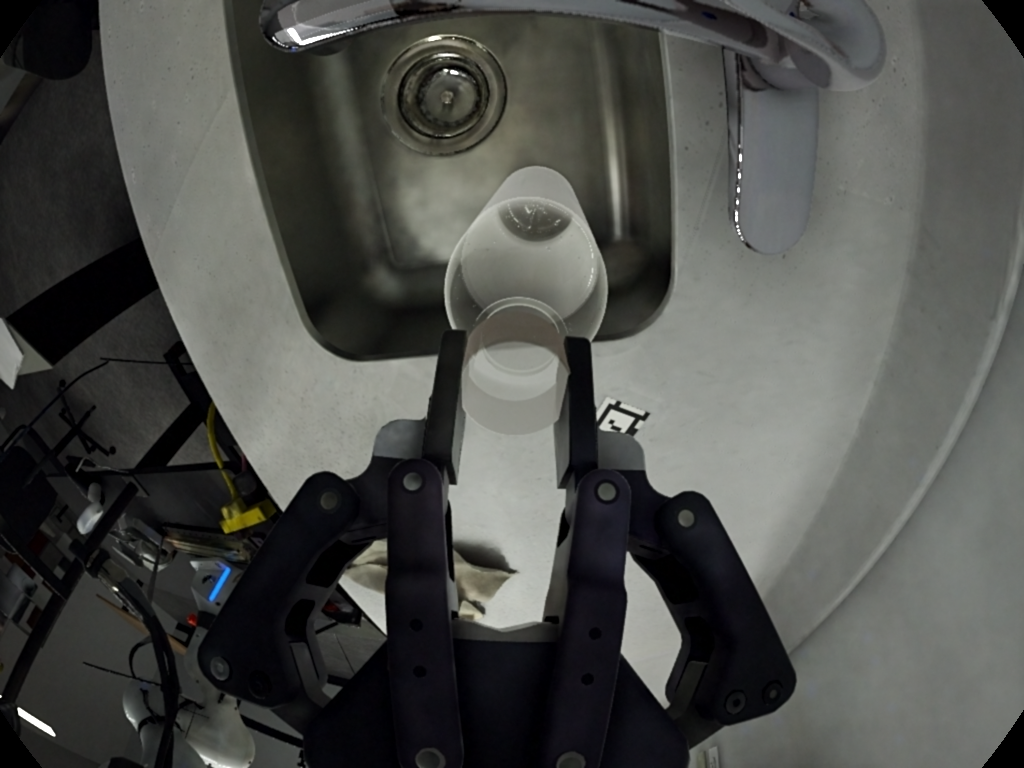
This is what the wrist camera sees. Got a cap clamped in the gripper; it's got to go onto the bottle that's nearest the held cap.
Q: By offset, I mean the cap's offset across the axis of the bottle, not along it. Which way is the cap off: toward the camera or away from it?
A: Toward the camera, 5.8 mm.

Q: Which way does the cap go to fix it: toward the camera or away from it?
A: Away from the camera, 5.8 mm.

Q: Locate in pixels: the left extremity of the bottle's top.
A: (470, 338)

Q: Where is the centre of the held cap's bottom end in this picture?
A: (515, 358)

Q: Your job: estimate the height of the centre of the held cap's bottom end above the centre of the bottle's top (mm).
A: 18.4

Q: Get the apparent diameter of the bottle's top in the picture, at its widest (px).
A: 99

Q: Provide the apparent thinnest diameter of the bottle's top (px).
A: 86

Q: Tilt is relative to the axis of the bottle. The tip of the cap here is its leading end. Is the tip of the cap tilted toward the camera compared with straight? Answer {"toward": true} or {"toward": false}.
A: {"toward": false}

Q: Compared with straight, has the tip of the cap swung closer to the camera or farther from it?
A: farther

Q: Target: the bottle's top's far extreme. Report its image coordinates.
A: (513, 385)

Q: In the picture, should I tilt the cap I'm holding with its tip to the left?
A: No

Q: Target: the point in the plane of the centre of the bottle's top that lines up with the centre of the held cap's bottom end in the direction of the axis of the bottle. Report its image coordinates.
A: (519, 329)

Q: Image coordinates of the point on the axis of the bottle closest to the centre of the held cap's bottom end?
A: (515, 375)

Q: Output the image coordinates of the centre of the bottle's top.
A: (519, 345)

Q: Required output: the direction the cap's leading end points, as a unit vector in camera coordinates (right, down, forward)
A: [0.00, -0.53, 0.85]

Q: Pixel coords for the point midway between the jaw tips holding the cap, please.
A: (515, 352)

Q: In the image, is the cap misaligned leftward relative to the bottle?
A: Yes

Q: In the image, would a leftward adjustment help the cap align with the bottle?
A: No

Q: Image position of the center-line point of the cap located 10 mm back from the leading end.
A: (515, 376)
